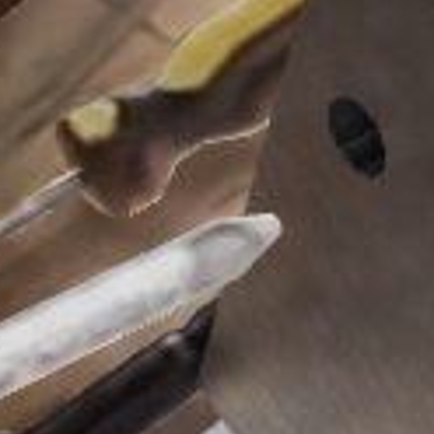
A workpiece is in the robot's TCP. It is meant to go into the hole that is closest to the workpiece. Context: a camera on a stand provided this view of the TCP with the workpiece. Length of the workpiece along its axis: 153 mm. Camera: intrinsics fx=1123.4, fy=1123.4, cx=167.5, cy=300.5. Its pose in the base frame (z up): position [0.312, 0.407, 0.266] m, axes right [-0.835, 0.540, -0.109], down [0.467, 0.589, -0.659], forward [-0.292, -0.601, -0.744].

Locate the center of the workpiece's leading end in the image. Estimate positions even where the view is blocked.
[275, 224]
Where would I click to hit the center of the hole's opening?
[356, 137]
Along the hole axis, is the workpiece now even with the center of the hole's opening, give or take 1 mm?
No
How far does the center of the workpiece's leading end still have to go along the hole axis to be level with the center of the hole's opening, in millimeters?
7 mm
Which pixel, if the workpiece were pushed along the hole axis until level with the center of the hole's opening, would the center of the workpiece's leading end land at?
[352, 181]
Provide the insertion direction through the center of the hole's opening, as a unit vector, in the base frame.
[-1.00, 0.00, 0.00]
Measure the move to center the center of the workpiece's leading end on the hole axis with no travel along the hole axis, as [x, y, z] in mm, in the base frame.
[0.0, 0.3, 4.5]
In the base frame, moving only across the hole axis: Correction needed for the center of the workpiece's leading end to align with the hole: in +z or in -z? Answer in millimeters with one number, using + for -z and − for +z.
-5
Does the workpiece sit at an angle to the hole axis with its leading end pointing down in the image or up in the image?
Down
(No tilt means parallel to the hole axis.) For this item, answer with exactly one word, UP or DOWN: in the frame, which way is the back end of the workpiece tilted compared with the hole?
UP
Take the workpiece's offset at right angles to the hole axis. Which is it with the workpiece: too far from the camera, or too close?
Too far from the camera, 4 mm.
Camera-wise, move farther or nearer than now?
Nearer
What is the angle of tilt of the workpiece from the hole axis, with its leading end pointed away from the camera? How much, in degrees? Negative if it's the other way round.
3
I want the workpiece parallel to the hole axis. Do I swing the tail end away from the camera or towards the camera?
Away
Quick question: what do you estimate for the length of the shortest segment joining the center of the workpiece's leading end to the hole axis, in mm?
5 mm
